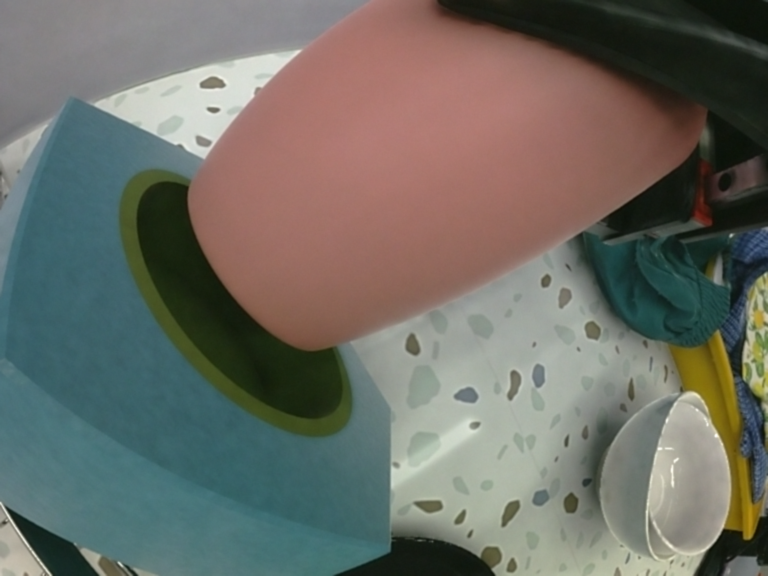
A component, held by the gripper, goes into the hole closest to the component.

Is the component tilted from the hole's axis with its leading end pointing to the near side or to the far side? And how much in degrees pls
far side, 2°
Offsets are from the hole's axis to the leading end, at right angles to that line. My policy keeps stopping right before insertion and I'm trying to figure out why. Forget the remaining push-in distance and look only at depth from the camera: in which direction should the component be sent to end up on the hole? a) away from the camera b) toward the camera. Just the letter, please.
b
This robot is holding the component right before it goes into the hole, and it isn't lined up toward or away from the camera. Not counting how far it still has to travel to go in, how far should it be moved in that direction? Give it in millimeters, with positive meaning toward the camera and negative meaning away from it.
+7.8 mm
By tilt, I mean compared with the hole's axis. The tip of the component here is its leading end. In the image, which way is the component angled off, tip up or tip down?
Tip up
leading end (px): (260, 261)
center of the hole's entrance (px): (252, 289)
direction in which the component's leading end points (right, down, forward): [-0.83, 0.55, 0.09]
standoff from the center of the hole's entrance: 3.4 mm
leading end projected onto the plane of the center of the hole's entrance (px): (250, 269)
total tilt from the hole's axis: 4°
